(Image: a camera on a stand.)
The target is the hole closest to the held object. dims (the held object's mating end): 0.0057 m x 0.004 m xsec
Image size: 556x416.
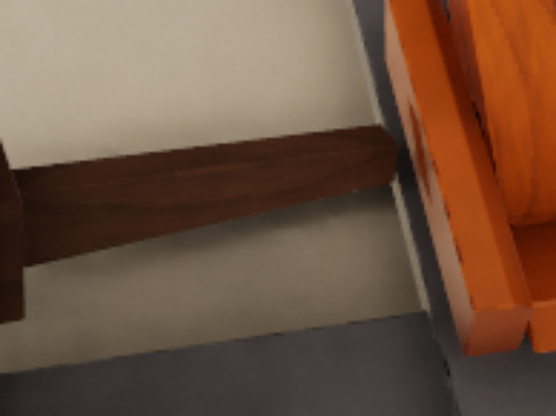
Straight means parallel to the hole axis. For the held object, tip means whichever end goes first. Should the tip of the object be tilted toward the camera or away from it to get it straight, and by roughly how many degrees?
Toward the camera, 21°

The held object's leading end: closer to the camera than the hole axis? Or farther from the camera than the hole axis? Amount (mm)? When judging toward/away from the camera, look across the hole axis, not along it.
Can't tell exactly from this view: probably between 3.0 mm closer and 11.0 mm farther. I'd look again from closer, or from another side.

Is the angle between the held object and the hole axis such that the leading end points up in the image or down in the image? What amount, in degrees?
0°
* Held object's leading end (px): (388, 152)
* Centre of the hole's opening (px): (420, 149)
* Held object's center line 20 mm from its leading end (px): (206, 185)
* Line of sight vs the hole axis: 85°
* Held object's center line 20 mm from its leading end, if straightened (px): (198, 187)
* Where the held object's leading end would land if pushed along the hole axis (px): (420, 146)
